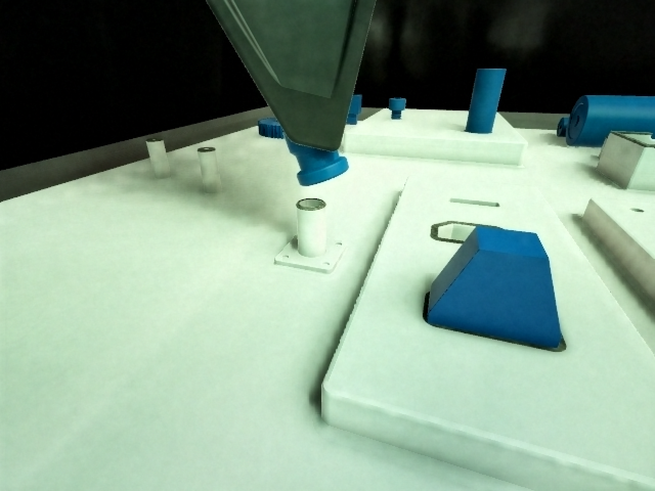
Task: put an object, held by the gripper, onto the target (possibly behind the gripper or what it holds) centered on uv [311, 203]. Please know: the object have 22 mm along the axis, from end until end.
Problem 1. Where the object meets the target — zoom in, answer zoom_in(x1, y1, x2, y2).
zoom_in(270, 120, 380, 230)
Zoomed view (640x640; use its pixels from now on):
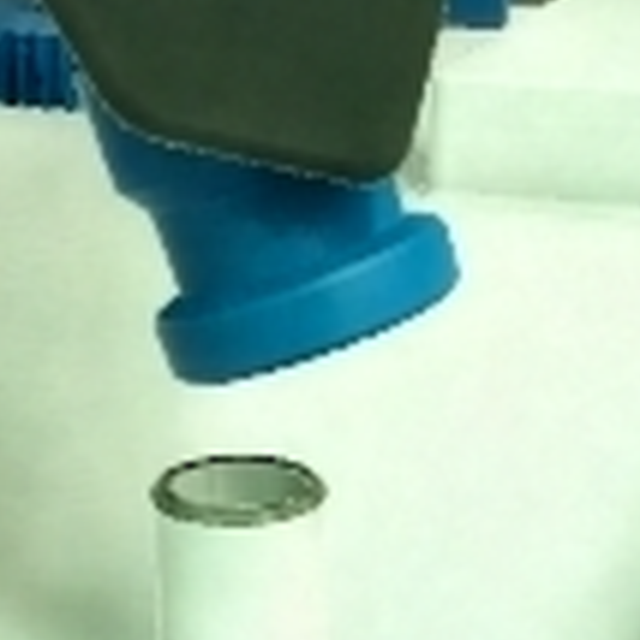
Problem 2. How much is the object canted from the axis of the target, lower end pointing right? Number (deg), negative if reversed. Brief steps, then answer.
Lower end at (319, 332)
10 mm back along its center line: (247, 123)
If it were straight, that would be at (318, 114)
The difference has a component of 71.3 px left
At about 22.35 px/mm, that's 71.3 / 22.35 = 3.2 mm
Its upper end leans asin(3.2 / 10) = 19° that way, so its lower end points right
=> 19
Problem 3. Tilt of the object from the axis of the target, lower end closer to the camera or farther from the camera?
closer
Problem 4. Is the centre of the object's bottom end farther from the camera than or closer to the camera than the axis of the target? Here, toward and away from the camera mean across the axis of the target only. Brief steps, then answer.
Lower end at (319, 332), target at (238, 482)
Gap along the axis ≈ 6.6 mm
Pushed straight on, it lands at (319, 465)
Its miss has a component of 16.3 px farther from the camera
Scale that way ≈ 7.34 px/mm
Offset = 16.3 / 7.34 = 2.2 mm
=> farther
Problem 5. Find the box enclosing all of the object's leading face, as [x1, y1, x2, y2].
[175, 277, 466, 391]
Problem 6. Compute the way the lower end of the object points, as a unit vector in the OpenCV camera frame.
[0.32, 0.88, 0.36]
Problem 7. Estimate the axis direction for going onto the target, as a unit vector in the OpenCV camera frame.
[0.00, 0.88, 0.47]
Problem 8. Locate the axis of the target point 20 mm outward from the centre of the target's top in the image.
(227, 44)
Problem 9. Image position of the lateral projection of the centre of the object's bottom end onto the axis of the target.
(235, 347)
